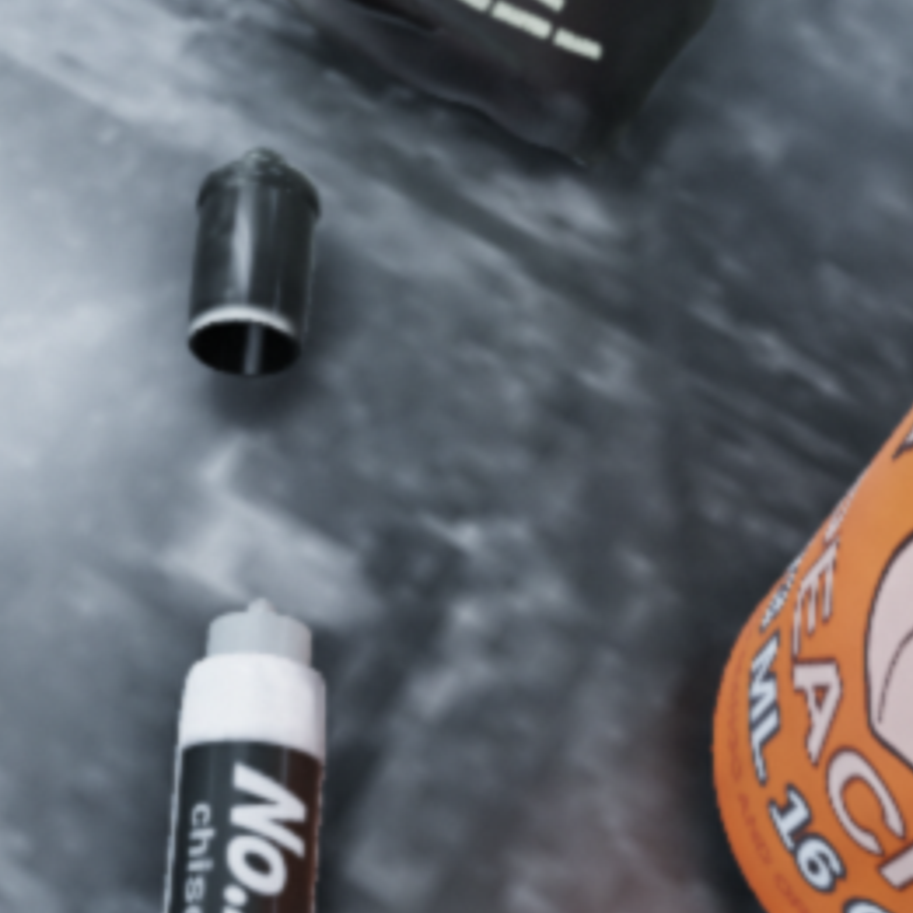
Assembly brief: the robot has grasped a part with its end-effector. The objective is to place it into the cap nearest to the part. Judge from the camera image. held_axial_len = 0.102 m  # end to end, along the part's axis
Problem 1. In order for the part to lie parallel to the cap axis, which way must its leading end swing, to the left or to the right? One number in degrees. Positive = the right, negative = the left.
0
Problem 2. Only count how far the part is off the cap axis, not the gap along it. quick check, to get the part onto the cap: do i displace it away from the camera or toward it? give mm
toward the camera, 2.1 mm
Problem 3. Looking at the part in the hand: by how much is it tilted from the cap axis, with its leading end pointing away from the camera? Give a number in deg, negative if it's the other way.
1
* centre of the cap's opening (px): x=244, y=348
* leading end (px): x=262, y=600
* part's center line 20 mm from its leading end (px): x=251, y=753
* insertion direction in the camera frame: [0.06, -0.86, 0.50]
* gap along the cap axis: 34.6 mm
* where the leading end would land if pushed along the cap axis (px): x=283, y=360
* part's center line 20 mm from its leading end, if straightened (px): x=249, y=753
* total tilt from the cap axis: 1°
